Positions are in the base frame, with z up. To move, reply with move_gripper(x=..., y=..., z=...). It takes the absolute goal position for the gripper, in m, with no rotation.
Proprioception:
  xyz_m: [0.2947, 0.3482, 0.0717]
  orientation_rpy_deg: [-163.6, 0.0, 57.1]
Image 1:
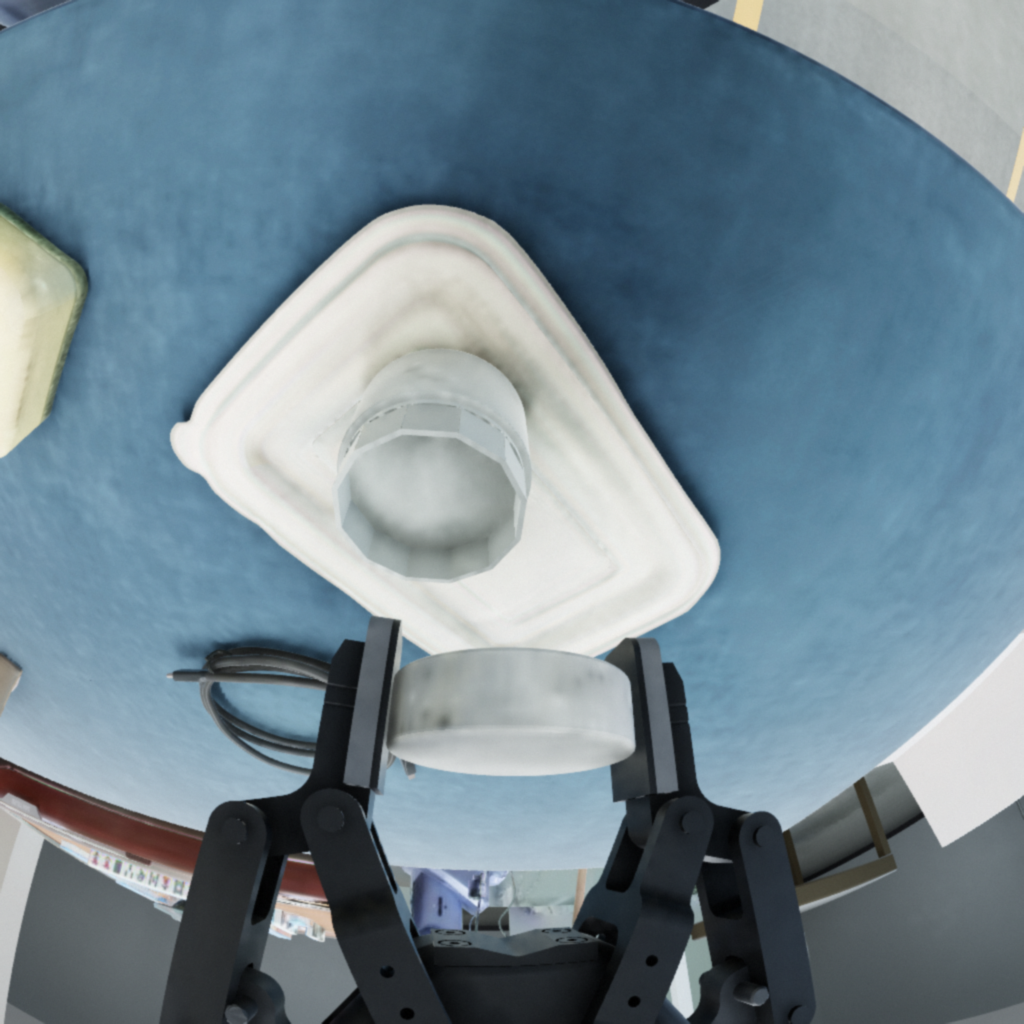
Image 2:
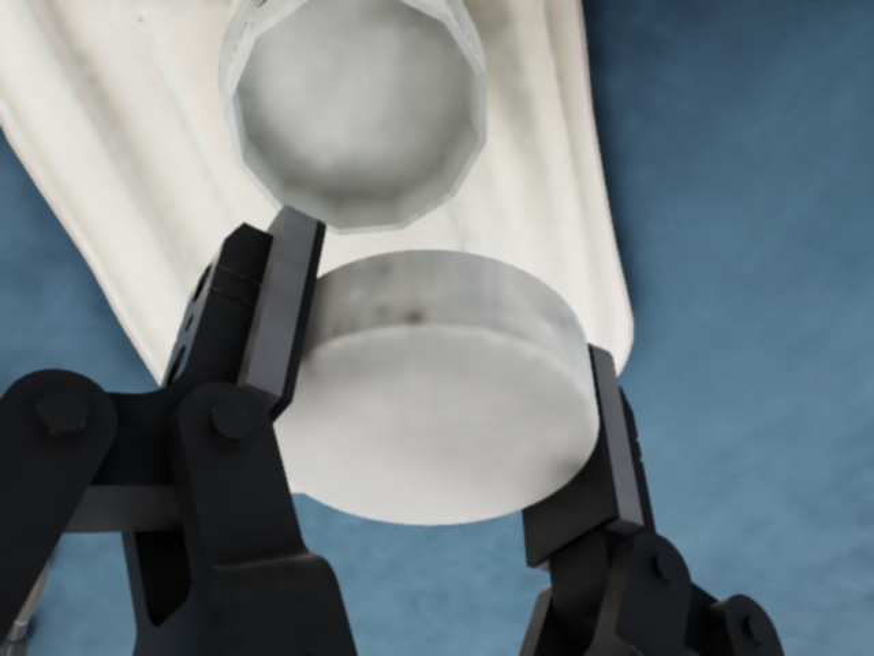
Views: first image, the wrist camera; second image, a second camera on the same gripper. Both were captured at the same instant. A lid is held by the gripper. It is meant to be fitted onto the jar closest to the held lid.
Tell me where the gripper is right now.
[0.2947, 0.3482, 0.0717]
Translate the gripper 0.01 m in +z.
move_gripper(x=0.2947, y=0.3482, z=0.0817)
